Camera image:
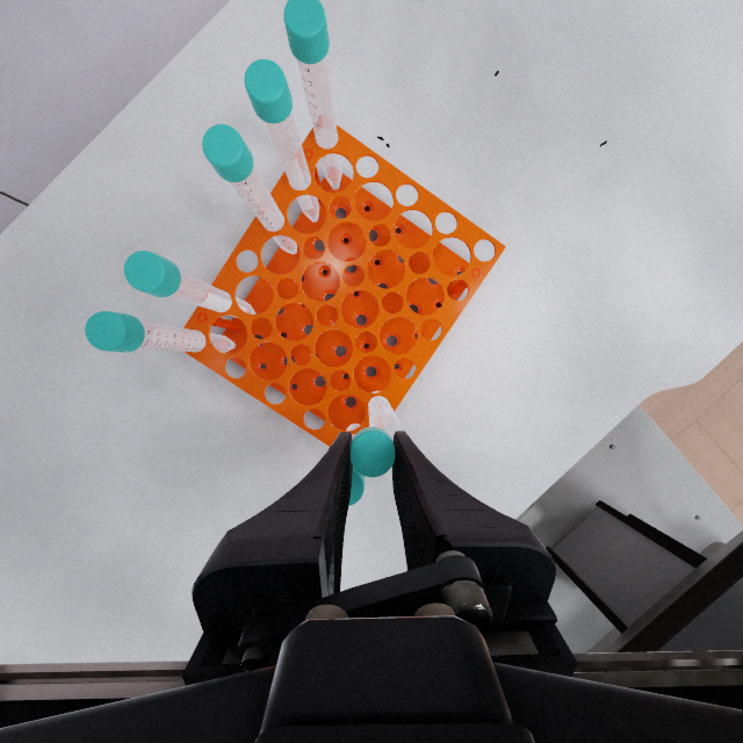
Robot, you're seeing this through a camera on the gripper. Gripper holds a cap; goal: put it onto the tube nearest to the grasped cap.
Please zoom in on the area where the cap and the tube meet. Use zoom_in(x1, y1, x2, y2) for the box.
zoom_in(310, 380, 430, 500)
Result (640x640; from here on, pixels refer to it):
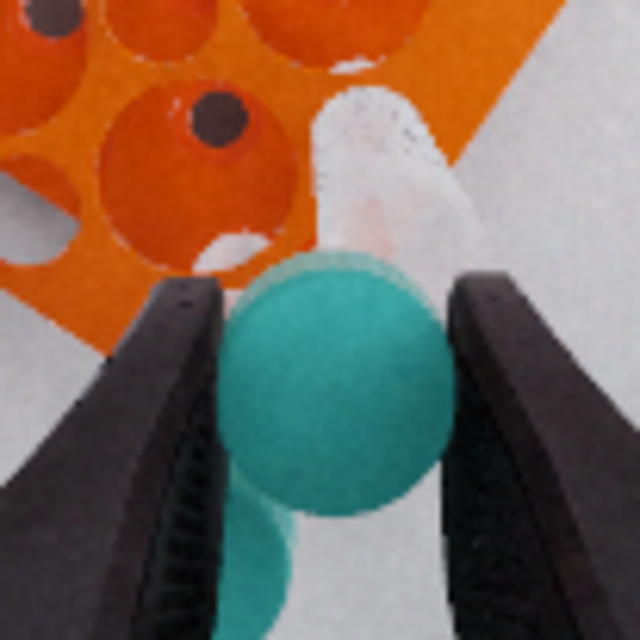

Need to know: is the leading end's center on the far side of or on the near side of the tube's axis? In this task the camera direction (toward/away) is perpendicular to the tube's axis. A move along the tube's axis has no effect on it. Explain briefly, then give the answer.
Leading end at (333, 367), tube at (404, 262)
Gap along the axis ≈ 10.7 mm
Pushed straight on, it lands at (331, 327)
Its miss has a component of 53.0 px to the far side
Scale that way ≈ 9.92 px/mm
Offset = 53.0 / 9.92 = 5.3 mm
Answer: Far side

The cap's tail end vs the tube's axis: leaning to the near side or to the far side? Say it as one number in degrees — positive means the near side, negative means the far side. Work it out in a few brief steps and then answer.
Leading end at (333, 367)
10 mm back along its center line: (335, 392)
If it were straight, that would be at (335, 411)
The difference has a component of 18.6 px to the near side
At about 11.83 px/mm, that's 18.6 / 11.83 = 1.6 mm
Its tail end leans asin(1.6 / 10) = 9° that way, so its leading end points to the far side
Answer: 9
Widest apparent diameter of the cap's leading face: 241 px
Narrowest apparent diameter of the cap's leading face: 234 px
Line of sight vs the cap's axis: 12°
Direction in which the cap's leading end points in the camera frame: [-0.01, 0.11, 0.99]
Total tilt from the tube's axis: 9°
